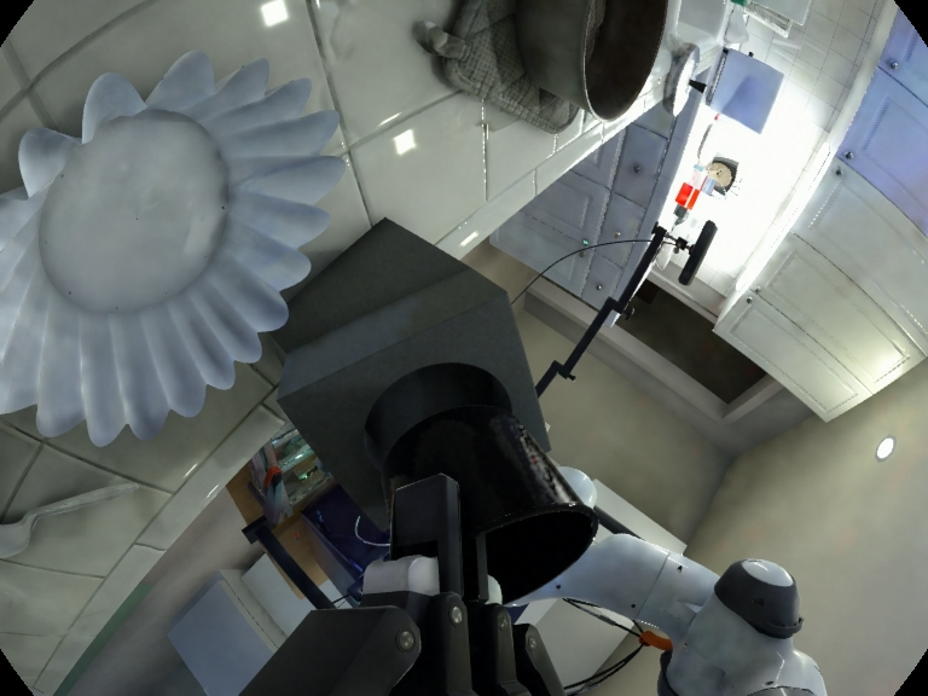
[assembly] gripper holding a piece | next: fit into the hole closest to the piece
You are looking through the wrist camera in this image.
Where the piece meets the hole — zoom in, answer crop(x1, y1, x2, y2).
crop(260, 330, 570, 640)
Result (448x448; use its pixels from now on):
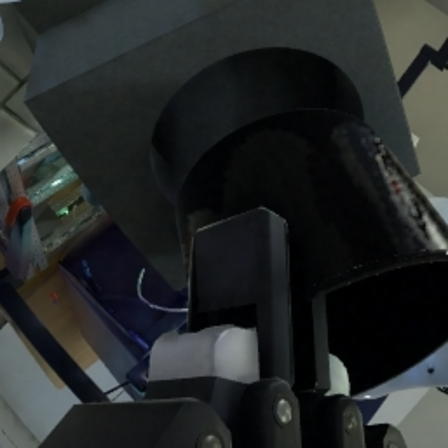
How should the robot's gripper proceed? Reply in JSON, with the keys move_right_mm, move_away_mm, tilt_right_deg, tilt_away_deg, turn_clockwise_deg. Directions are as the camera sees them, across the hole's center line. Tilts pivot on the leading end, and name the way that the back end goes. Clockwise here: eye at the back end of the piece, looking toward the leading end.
{"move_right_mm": -0.4, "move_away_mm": -7.9, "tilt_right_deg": 1, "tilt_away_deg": -5, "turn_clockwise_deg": 0}
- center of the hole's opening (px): (261, 147)
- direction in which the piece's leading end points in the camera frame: [-0.32, -0.48, 0.81]
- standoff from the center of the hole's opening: 14.6 mm
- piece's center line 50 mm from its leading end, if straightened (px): (339, 309)
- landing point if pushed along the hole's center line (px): (270, 163)
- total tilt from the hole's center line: 5 degrees
